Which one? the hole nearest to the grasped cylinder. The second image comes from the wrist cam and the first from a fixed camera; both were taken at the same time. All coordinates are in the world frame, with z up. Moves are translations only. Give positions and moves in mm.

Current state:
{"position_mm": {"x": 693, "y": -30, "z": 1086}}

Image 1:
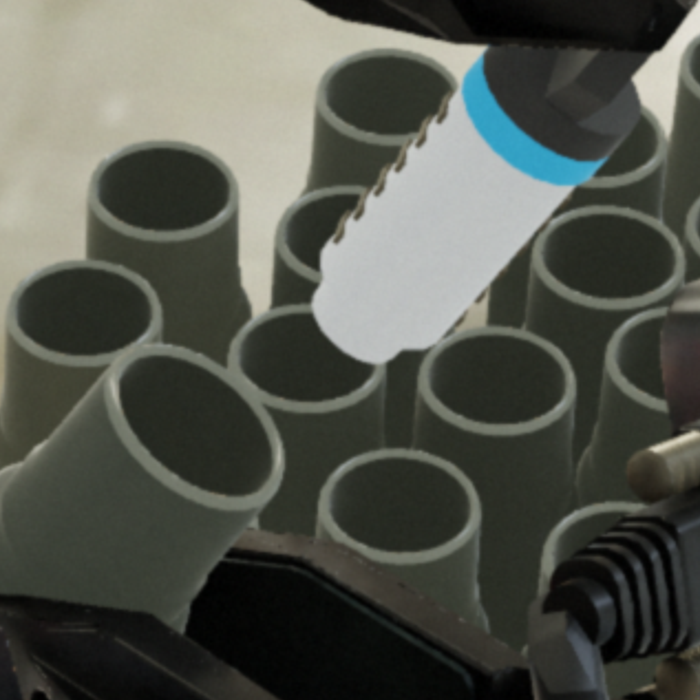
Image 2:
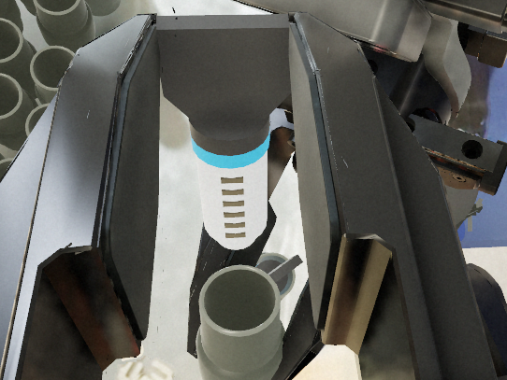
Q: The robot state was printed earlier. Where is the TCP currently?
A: {"x": 693, "y": -30, "z": 1086}

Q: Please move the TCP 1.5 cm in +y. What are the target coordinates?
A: {"x": 693, "y": -15, "z": 1086}
